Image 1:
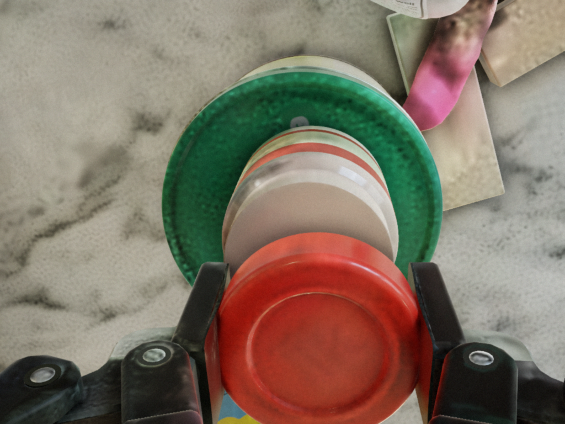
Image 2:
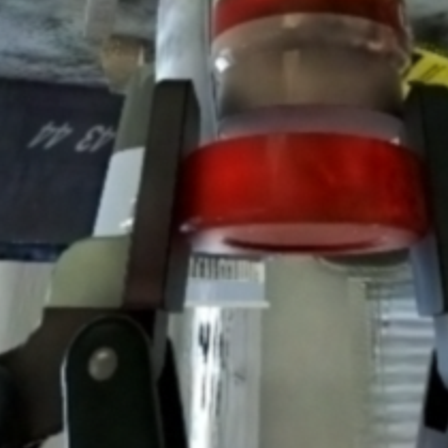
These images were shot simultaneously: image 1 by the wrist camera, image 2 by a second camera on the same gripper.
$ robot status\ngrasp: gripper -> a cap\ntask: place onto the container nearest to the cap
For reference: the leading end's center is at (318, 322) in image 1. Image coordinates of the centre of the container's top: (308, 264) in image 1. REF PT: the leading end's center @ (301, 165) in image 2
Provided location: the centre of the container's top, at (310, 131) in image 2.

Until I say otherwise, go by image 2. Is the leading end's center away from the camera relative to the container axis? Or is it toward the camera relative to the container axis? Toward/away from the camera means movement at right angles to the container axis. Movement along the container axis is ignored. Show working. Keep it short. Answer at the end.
Image 2: leading end at (301, 165), container at (310, 131)
Image 1: leading end at (318, 322), container at (308, 264)
Let g be the gap along the axis, d the offset away from image 2's camera, and s the offset to the right in image 2
s ≈ -1.9 mm
In image 2 it looks 6.2 mm out along the axis: 0.97 g + 0.25 d = 6.2
In image 1 it looks 12.8 mm out along the axis: 0.38 g - 0.92 d + 0.1 s = 12.8
Solving: g = 9.1 mm, d = -10.4 mm
=> Toward
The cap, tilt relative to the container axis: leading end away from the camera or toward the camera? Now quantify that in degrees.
Away, 2 degrees
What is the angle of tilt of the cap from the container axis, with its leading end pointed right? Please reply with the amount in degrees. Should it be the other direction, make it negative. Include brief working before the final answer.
Leading end at (301, 165)
10 mm back along its center line: (302, 221)
If it were straight, that would be at (301, 222)
The difference has a component of 0.7 px right
At about 5.55 px/mm, that's 0.7 / 5.55 = 0.1 mm
Its tail end leans asin(0.1 / 10) = 1° that way, so its leading end points left
=> -1
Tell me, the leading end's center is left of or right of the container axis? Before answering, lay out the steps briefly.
Leading end at (301, 165), container at (310, 131)
Gap along the axis ≈ 9.0 mm
Pushed straight on, it lands at (301, 117)
Its miss has a component of 9.5 px left
Scale that way ≈ 4.91 px/mm
Offset = 9.5 / 4.91 = 1.9 mm
=> Left
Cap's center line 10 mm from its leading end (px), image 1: (317, 346)
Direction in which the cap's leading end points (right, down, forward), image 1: [0.07, -0.35, 0.93]
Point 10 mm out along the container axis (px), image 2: (311, 180)
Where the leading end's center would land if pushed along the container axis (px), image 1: (318, 304)
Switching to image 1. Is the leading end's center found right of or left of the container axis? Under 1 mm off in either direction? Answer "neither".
Right
